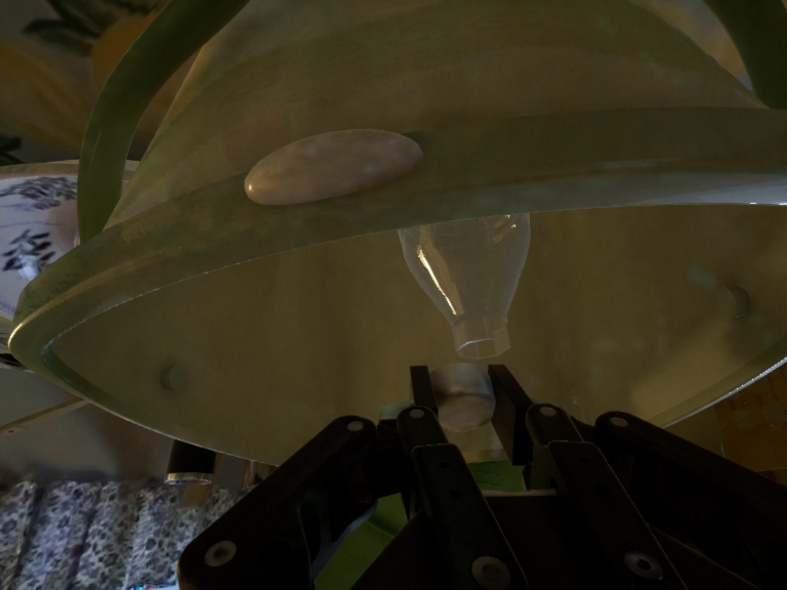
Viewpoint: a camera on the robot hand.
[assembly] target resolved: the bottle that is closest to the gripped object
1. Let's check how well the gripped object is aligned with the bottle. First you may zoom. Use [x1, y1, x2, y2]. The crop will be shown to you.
[340, 280, 560, 500]
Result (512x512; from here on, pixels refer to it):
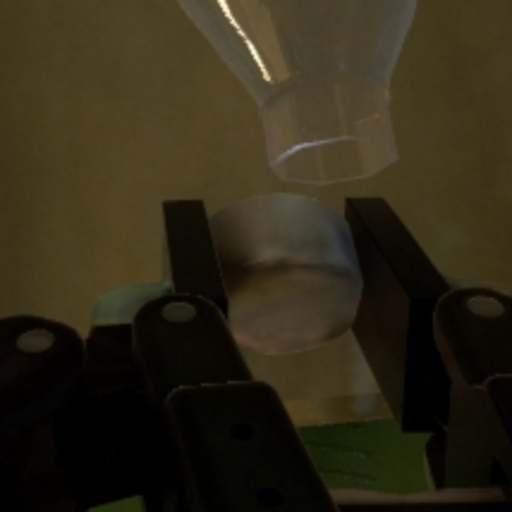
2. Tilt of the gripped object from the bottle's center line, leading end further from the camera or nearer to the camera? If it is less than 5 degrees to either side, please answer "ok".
Further
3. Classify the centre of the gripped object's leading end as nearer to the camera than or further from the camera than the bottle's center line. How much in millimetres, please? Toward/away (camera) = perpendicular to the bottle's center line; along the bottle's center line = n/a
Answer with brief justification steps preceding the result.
Leading end at (271, 242), bottle at (333, 162)
Gap along the axis ≈ 12.1 mm
Pushed straight on, it lands at (263, 178)
Its miss has a component of 8.1 px further from the camera
Scale that way ≈ 1.95 px/mm
Offset = 8.1 / 1.95 = 4.2 mm
Answer: Further, 4.2 mm
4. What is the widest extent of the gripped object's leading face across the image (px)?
160 px
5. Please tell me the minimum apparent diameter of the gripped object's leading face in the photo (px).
99 px
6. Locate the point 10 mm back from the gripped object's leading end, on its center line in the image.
(279, 289)
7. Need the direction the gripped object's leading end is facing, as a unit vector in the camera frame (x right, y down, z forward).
[-0.02, -0.64, 0.77]
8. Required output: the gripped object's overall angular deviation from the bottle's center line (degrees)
21 degrees
